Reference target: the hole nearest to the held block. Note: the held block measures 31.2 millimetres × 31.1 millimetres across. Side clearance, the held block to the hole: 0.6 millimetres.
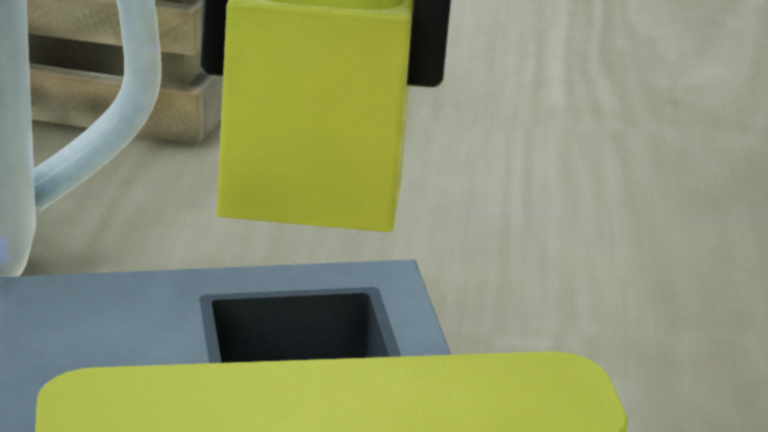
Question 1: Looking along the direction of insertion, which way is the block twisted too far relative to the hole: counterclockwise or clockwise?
clockwise
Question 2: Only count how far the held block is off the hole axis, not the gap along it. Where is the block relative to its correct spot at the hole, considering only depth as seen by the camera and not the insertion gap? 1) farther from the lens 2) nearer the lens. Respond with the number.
2
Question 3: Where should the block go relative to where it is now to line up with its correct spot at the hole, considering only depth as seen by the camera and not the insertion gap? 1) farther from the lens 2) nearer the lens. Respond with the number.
1
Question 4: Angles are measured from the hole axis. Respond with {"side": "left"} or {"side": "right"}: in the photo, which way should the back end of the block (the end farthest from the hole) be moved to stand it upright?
{"side": "left"}
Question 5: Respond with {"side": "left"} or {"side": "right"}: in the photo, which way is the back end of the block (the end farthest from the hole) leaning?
{"side": "right"}
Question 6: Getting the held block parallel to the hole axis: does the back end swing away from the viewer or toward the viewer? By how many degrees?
8° toward
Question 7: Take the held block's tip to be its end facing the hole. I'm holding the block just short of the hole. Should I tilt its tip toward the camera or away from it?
Away from the camera.
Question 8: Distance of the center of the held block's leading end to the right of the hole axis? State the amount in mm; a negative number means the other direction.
1.7
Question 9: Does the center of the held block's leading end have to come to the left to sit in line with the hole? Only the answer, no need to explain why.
Yes
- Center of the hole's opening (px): (300, 336)
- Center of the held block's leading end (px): (312, 197)
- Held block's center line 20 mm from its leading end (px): (319, 91)
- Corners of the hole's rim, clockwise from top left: (211, 299), (368, 292), (394, 374), (225, 383)
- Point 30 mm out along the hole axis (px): (302, 198)
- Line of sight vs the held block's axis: 72°
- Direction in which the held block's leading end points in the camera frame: [-0.08, 0.95, 0.32]
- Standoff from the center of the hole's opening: 36.1 mm
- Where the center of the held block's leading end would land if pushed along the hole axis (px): (308, 368)
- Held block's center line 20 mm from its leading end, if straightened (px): (314, 96)
